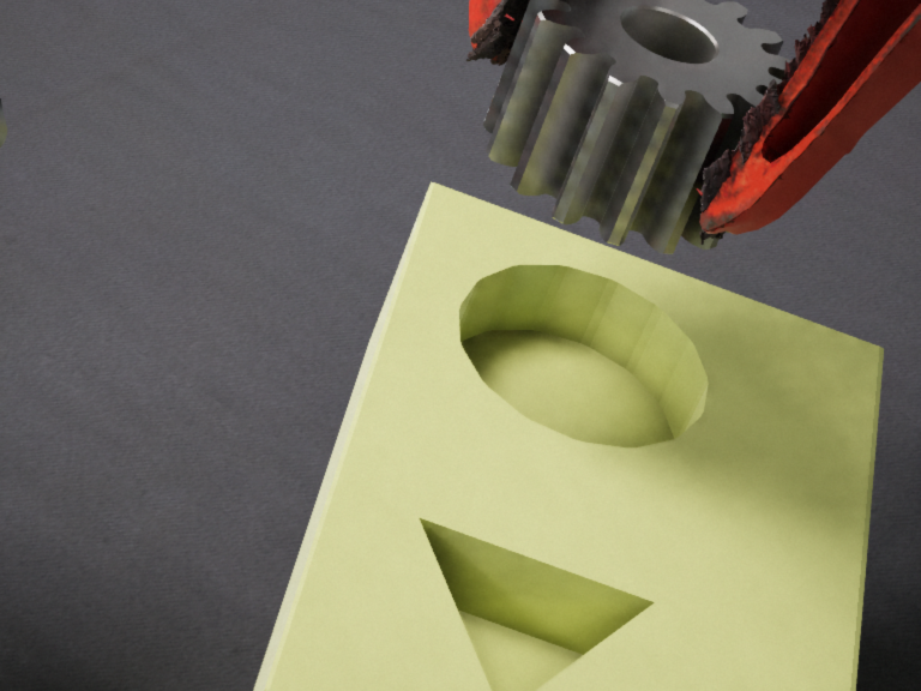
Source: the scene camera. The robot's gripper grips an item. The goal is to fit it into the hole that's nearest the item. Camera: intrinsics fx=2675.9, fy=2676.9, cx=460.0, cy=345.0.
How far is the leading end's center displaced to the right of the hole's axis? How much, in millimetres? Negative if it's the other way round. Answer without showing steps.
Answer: -7.6
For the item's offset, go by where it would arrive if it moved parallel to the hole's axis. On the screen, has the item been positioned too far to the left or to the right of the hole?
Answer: It has been positioned too far to the left.
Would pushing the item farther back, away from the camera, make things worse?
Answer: No
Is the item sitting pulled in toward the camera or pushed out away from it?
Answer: Pulled in toward the camera, 4.4 mm.
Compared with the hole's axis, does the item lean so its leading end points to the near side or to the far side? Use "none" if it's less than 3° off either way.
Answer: Near side
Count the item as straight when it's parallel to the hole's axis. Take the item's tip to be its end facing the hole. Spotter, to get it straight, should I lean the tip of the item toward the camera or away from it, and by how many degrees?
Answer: Away from the camera, 4.9°
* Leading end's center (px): (612, 171)
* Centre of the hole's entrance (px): (584, 352)
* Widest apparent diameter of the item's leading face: 275 px
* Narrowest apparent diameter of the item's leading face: 133 px
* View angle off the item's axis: 61.0°
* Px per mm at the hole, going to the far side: 3.7
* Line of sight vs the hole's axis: 52.3°
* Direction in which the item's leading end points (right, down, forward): [-0.31, 0.77, 0.55]
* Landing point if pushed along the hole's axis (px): (534, 348)
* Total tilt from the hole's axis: 5.0°
